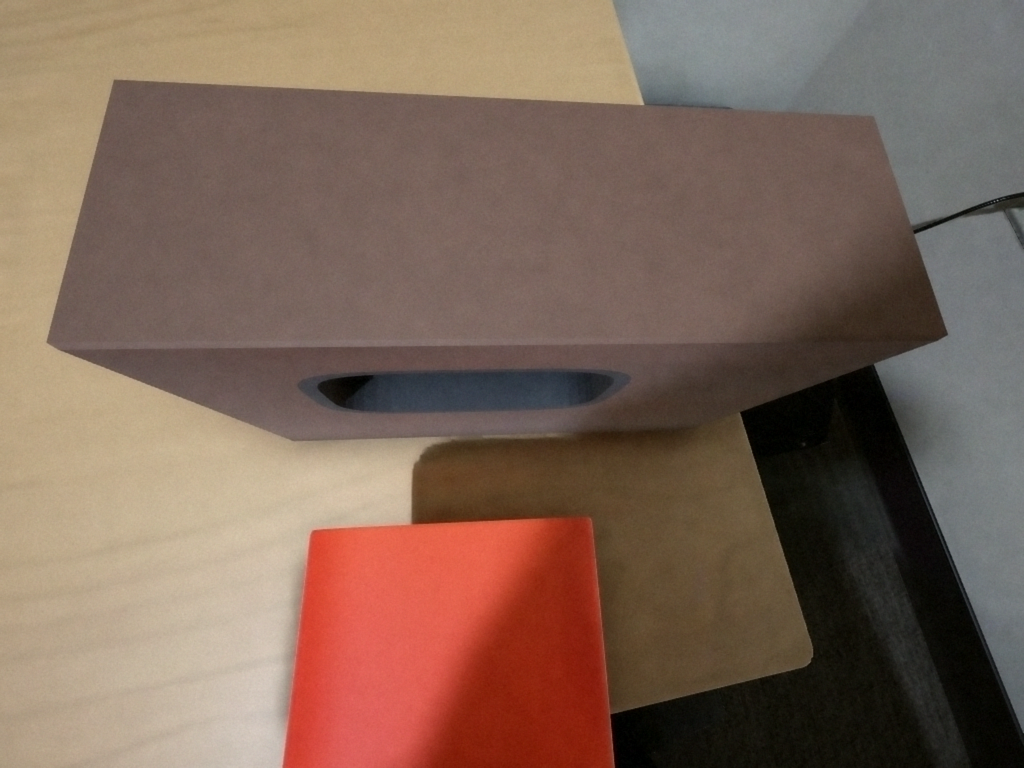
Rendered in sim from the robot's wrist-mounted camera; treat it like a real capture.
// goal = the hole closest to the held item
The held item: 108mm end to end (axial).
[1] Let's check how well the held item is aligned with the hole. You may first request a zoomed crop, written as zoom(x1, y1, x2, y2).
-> zoom(220, 208, 780, 768)
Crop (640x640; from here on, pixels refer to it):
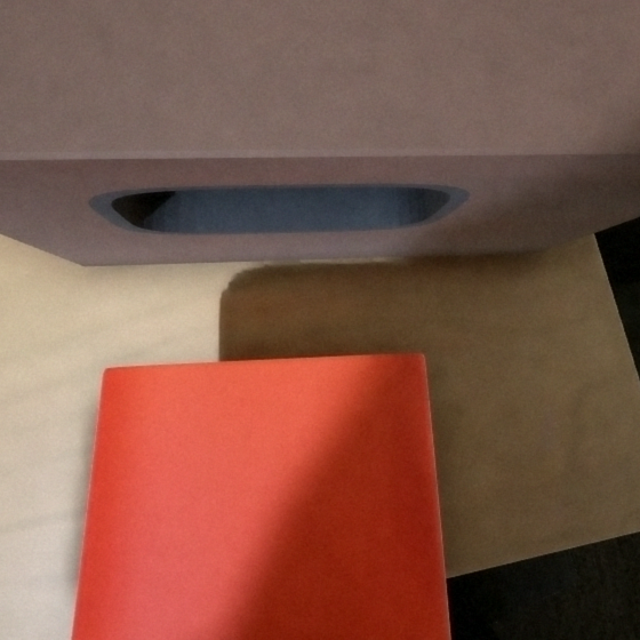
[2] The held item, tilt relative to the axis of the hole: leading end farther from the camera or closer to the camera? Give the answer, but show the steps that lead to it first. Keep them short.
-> If it were straight, the held item would be seen about 92° from end-on
It's seen about 87° from end-on
Its rear end leans 92 - 87 = 5° closer to the camera, so its leading end points farther from the camera
Answer: farther
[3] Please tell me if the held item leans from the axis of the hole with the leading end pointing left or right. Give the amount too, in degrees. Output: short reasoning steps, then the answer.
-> Leading end at [269, 360]
20 mm back along its center line: [268, 532]
If it were straight, that would be at [271, 528]
The difference has a component of 2.5 px left
At about 8.21 px/mm, that's 2.5 / 8.21 = 0.3 mm
Its rear end leans asin(0.3 / 20) = 1° that way, so its leading end points right
Answer: right, 1°
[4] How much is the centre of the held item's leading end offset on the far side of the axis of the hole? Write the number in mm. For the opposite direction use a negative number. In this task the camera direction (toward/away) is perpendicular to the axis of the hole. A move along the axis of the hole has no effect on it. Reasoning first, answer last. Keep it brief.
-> Leading end at [269, 360], hole at [285, 213]
Gap along the axis ≈ 19.3 mm
Pushed straight in, it lands at [268, 222]
Its miss has a component of 8.8 px farther from the camera
Scale that way ≈ 1.71 px/mm
Offset = 8.8 / 1.71 = 5.1 mm
Answer: +5.1
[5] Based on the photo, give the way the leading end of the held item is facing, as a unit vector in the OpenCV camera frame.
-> [-0.04, -0.94, 0.35]
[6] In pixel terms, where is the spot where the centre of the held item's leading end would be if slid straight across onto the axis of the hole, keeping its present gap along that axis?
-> [289, 360]
